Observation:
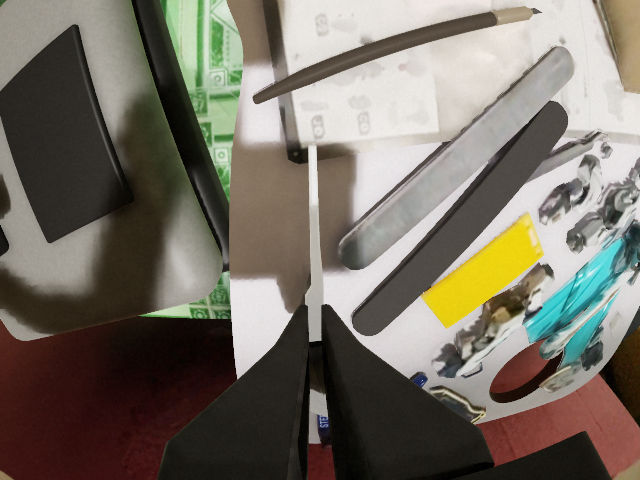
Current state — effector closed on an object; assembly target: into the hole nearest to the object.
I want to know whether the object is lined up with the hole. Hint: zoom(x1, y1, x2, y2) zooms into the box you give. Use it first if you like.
zoom(260, 270, 360, 370)
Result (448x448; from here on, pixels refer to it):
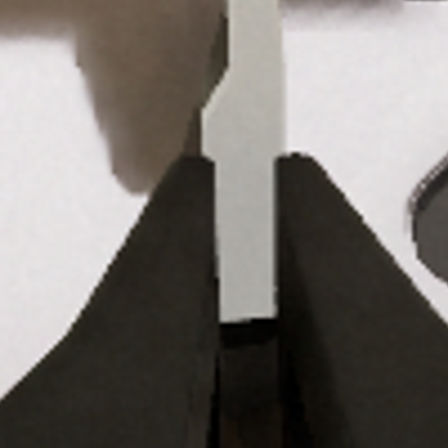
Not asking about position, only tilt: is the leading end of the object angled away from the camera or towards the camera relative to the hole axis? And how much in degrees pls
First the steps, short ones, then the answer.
If it were straight, the object would be seen about 49° from end-on
It's seen about 45° from end-on
Its back end leans 49 - 45 = 4° towards the camera, so its leading end points away from the camera
Answer: 4 degrees away
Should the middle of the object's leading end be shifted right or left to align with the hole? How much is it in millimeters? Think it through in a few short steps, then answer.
Leading end at [247, 315], hole at [233, 335]
Gap along the axis ≈ 2.6 mm
Pushed straight in, it lands at [254, 337]
Its miss has a component of 20.1 px right
Scale that way ≈ 11.66 px/mm
Offset = 20.1 / 11.66 = 1.7 mm
Answer: 1.7 mm left
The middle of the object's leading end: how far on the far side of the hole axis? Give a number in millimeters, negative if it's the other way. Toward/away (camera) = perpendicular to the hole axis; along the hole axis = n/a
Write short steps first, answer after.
Leading end at [247, 315], hole at [233, 335]
Gap along the axis ≈ 2.6 mm
Pushed straight in, it lands at [254, 337]
Its miss has a component of 8.3 px towards the camera
Scale that way ≈ 7.62 px/mm
Offset = 8.3 / 7.62 = 1.1 mm
Answer: -1.1
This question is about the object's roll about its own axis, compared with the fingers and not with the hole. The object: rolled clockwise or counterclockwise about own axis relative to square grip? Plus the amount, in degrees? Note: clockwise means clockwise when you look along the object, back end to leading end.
5 degrees counterclockwise
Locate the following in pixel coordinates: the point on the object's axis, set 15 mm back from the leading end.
[242, 179]
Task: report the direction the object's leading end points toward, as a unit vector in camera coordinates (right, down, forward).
[0.02, 0.89, 0.45]
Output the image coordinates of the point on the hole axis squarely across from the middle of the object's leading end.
[226, 313]
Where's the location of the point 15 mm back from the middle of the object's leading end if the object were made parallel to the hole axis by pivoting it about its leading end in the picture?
[205, 177]
